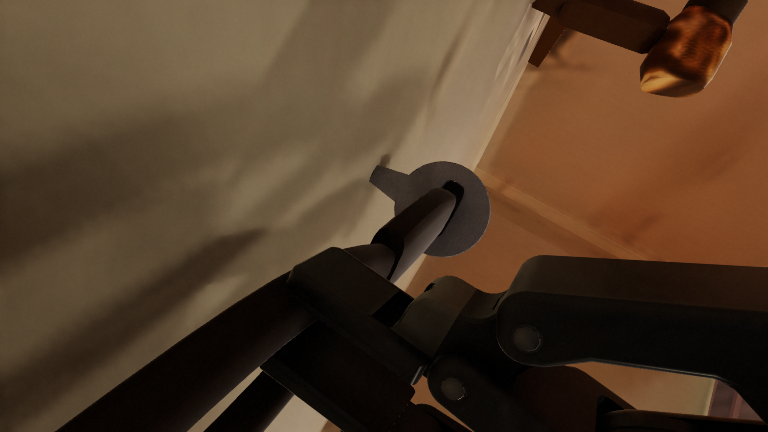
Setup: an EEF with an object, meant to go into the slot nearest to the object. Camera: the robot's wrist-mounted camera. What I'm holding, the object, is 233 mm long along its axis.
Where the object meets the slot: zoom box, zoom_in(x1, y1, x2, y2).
zoom_in(300, 150, 470, 320)
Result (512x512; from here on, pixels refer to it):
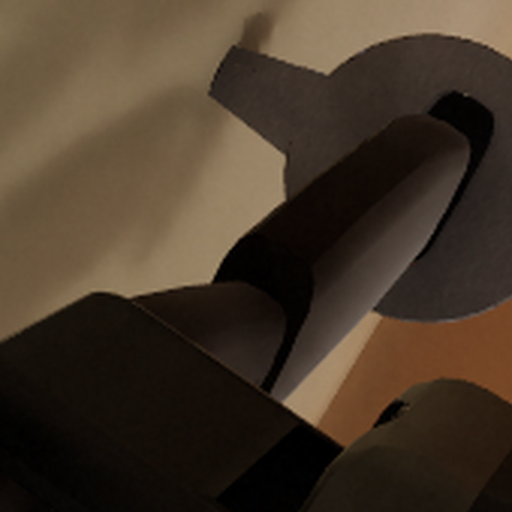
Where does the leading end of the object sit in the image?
x=414, y=186
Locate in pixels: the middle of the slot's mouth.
x=426, y=179
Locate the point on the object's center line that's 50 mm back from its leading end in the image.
x=314, y=281
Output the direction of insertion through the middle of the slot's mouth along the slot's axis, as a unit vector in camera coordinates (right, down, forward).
[0.19, -0.03, 0.98]
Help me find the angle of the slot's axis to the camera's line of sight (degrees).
5°
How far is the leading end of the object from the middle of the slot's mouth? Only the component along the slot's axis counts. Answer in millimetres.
Hard to tell when looking along the axis: probably 0 to 18 mm. A side view would settle it.
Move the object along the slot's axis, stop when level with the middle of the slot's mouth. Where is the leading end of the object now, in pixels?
x=418, y=185
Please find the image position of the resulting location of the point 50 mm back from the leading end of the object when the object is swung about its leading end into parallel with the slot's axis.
x=385, y=195
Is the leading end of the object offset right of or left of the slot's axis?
left
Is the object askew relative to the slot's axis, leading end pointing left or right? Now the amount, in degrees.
right, 13°
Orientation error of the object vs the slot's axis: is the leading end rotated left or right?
right
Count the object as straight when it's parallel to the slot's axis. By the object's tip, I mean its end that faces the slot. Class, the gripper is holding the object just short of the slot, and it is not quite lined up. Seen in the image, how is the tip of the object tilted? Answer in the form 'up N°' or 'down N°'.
up 15°
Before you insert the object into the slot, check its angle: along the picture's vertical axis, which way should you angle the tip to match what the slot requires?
Down
